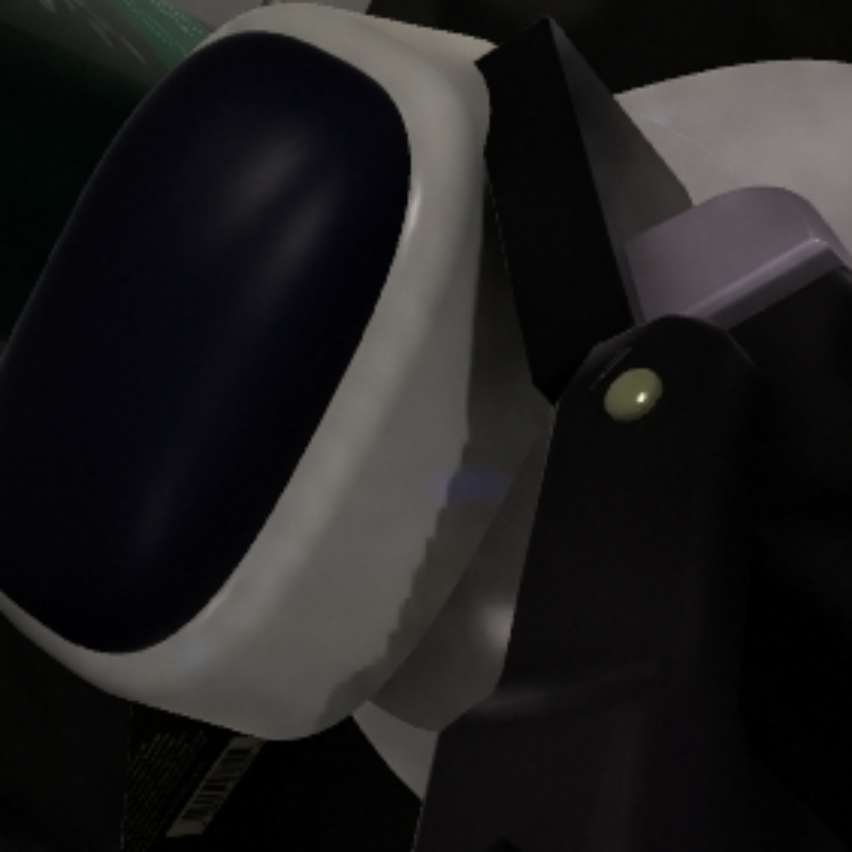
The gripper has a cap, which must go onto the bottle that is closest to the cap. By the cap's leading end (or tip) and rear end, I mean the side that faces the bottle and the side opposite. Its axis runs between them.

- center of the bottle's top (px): (513, 416)
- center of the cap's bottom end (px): (356, 384)
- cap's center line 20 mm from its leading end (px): (231, 353)
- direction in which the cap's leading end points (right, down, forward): [0.45, 0.14, 0.88]
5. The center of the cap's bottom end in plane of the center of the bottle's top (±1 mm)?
no
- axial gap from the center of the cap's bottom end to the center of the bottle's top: 26 mm
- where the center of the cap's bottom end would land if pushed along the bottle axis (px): (494, 423)
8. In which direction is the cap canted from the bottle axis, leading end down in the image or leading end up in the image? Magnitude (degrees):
0.8 degrees up
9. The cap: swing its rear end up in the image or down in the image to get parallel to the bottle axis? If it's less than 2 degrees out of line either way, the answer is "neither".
neither
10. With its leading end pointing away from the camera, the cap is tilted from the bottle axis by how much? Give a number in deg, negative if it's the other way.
2.4
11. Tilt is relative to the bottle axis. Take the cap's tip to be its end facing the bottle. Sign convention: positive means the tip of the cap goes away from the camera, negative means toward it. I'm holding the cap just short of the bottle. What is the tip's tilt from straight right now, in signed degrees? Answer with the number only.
2.4
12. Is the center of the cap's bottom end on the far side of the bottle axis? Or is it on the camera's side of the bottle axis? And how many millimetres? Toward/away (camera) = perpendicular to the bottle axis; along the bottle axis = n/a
2 mm to the far side
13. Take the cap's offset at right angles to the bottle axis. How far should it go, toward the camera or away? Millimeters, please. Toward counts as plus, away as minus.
+2 mm
